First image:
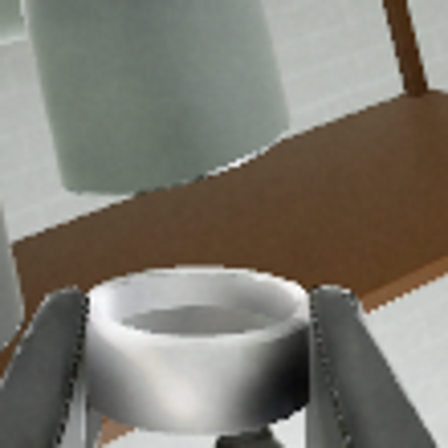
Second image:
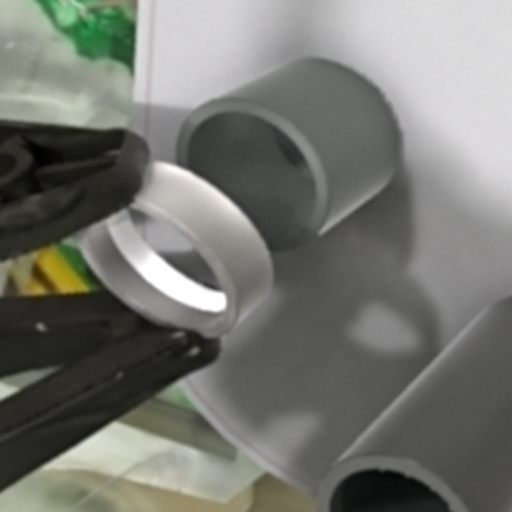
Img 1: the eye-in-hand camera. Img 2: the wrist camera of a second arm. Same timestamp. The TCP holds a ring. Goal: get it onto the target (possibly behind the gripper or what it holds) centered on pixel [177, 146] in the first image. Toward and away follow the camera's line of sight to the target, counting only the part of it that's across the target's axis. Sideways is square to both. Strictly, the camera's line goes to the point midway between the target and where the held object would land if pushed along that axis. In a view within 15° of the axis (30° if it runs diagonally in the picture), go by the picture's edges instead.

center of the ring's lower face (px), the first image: [198, 300]
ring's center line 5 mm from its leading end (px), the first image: [198, 350]
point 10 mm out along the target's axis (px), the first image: [197, 237]
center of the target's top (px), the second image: [251, 177]
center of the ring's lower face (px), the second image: [193, 234]
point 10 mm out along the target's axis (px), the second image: [210, 203]
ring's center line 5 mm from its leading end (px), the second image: [169, 255]
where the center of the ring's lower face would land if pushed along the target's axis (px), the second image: [266, 188]
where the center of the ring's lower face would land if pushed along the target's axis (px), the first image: [163, 144]
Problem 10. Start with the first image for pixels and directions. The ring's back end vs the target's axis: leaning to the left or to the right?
left
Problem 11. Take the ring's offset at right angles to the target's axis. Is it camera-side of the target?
No.
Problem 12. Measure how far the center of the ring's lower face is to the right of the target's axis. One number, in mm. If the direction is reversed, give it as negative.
-1
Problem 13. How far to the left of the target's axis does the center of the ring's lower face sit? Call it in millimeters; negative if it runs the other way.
+1
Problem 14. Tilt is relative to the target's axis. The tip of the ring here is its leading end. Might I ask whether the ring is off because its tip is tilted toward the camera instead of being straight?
No
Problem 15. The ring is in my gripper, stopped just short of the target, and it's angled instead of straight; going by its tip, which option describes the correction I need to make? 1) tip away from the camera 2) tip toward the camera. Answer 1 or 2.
2
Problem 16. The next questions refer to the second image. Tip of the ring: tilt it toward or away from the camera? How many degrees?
Away, 14°
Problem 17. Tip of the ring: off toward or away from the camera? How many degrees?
Toward, 14°
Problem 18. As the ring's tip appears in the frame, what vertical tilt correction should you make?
Tip tilted down
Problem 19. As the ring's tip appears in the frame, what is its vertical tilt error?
Tip tilted up
